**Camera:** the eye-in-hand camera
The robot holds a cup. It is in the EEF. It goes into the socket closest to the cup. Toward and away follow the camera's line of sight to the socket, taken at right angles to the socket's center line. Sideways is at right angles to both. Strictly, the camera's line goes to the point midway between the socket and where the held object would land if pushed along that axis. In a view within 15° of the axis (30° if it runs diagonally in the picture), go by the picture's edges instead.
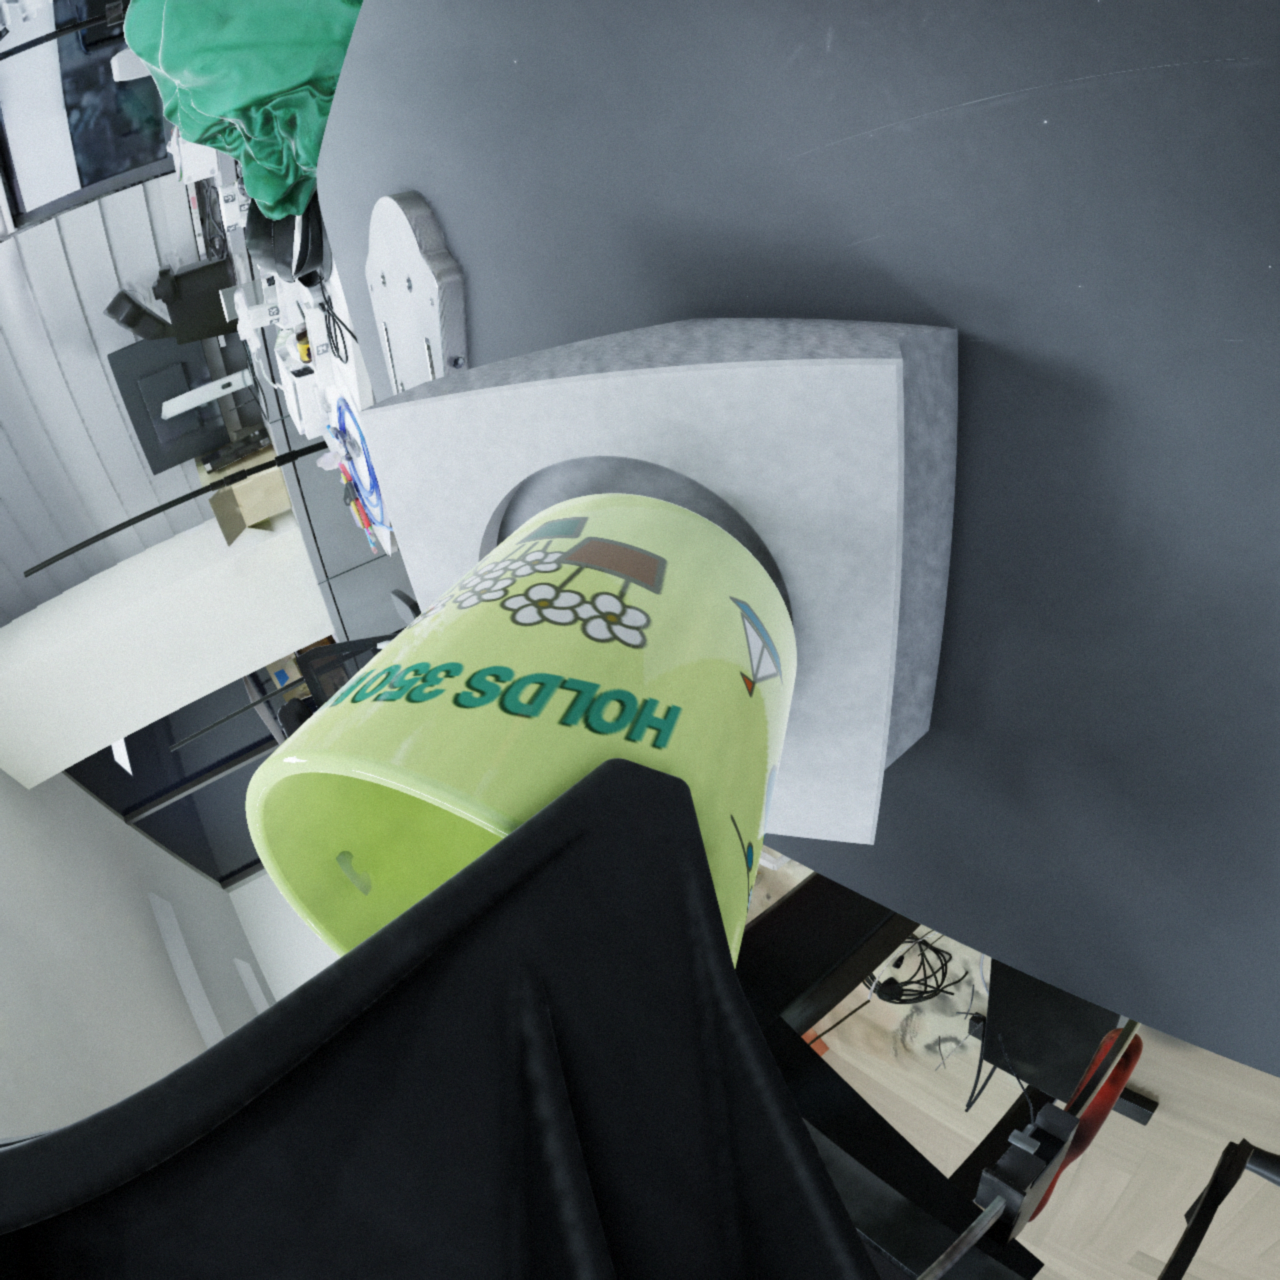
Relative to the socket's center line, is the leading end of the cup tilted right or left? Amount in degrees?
Left, 1°

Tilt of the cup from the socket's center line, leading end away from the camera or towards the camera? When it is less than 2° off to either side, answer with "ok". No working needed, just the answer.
Away

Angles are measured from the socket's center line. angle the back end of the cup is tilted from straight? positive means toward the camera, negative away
+3°

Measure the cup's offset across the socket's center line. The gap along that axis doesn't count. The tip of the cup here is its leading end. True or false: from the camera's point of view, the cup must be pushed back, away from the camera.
False

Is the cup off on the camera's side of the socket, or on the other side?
the other side
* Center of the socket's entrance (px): (624, 617)
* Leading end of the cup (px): (634, 644)
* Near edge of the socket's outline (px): (705, 486)
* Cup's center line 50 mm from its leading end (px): (560, 774)
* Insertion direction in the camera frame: [0.33, -0.55, 0.77]
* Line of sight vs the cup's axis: 37°
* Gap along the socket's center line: 6 mm
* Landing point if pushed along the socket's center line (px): (642, 631)
